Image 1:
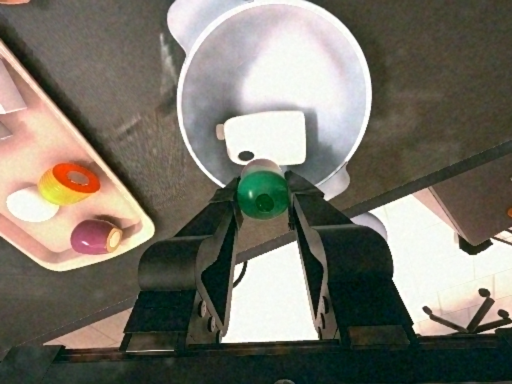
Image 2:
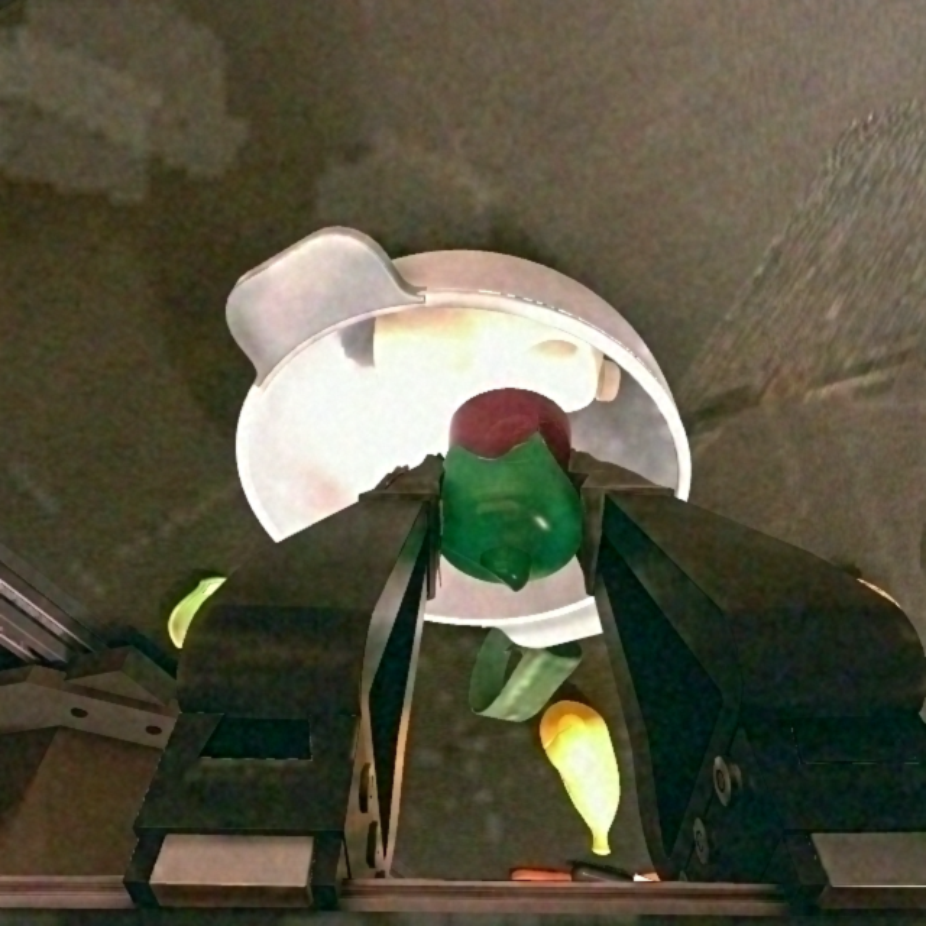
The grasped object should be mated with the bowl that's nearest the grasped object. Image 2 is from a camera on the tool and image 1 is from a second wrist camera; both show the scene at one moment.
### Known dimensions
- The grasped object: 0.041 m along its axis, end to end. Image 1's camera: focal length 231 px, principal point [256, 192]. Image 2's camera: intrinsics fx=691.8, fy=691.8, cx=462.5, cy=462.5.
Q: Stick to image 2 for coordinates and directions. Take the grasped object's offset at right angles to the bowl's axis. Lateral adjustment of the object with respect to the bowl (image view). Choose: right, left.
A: Left

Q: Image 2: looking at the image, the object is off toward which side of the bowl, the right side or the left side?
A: the right side

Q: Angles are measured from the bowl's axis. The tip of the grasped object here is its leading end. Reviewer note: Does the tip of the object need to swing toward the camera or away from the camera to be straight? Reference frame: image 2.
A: The tip needs to swing 5.0° away from the camera.

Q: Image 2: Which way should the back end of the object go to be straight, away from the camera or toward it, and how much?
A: Toward the camera, 5.0 degrees.

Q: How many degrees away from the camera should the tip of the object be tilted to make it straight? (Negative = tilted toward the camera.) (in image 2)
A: 5.0°

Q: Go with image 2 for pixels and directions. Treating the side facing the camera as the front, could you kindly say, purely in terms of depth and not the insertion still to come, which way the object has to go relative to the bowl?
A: Toward the back

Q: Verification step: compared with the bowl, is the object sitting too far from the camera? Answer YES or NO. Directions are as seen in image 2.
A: NO
